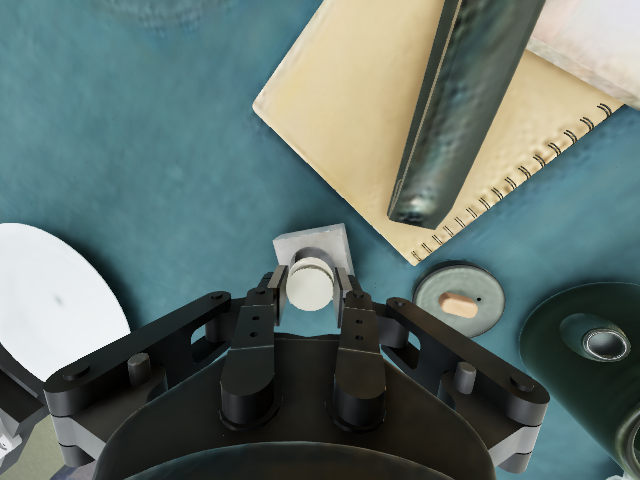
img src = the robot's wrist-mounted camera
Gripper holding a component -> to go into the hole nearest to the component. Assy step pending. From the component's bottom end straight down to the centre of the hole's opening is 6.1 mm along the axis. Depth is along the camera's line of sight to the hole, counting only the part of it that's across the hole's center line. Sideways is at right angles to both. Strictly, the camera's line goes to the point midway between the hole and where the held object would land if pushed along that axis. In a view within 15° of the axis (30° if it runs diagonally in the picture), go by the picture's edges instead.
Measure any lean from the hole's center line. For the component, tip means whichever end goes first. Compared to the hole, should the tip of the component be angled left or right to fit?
Right.
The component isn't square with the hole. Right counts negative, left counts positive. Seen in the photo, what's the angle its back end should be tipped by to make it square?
10.4°
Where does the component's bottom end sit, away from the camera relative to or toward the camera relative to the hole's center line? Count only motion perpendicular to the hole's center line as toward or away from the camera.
away
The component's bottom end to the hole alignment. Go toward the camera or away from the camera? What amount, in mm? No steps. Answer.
toward, 3 mm
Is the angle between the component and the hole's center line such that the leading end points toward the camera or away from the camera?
away
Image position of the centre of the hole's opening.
(312, 268)
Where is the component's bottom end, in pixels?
(310, 277)
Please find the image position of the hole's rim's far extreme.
(302, 286)
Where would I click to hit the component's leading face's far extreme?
(301, 295)
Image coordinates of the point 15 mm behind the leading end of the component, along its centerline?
(310, 287)
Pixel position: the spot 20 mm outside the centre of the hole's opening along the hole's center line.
(305, 281)
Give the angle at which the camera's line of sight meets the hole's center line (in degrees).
26.6°
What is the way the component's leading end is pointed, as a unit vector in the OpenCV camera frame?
[-0.02, -0.25, 0.97]
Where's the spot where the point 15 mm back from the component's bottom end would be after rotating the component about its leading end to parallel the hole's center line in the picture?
(305, 287)
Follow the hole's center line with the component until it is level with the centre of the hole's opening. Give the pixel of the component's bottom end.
(312, 274)
